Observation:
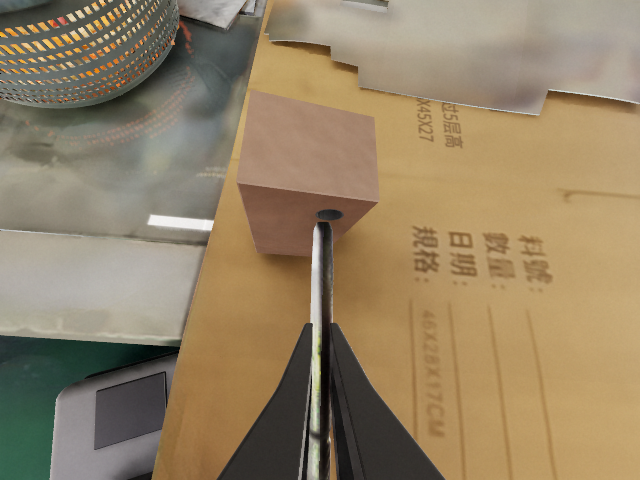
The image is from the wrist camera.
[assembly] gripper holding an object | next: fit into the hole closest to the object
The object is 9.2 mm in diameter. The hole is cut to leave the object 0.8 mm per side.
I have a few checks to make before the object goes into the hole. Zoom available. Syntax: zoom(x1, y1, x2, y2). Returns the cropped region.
zoom(260, 190, 370, 300)
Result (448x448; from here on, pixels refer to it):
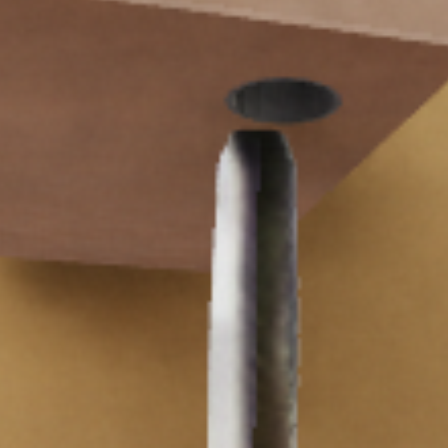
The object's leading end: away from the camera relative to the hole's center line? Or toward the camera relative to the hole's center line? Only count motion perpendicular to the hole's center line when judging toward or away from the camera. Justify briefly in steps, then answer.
Leading end at (258, 129), hole at (283, 102)
Gap along the axis ≈ 1.3 mm
Pushed straight in, it lands at (258, 118)
Its miss has a component of 16.2 px away from the camera
Scale that way ≈ 3.73 px/mm
Offset = 16.2 / 3.73 = 4.3 mm
Answer: Away
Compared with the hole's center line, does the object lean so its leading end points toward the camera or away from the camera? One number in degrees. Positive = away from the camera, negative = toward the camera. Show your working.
If it were straight, the object would be seen about 68° from end-on
It's seen about 79° from end-on
Its rear end leans 79 - 68 = 11° away from the camera, so its leading end points toward the camera
Answer: -11
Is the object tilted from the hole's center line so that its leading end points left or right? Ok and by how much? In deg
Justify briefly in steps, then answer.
Leading end at (258, 129)
20 mm back along its center line: (254, 316)
If it were straight, that would be at (254, 313)
The difference has a component of 0.2 px right
At about 9.66 px/mm, that's 0.2 / 9.66 = 0.0 mm
Its rear end leans asin(0.0 / 20) = 0° that way
Answer: 0 degrees
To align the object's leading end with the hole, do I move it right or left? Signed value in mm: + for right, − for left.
2.6
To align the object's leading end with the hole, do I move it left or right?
Right
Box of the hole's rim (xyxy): [230, 79, 336, 122]
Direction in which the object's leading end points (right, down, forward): [0.02, -0.99, 0.10]
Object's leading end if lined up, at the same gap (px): (283, 114)
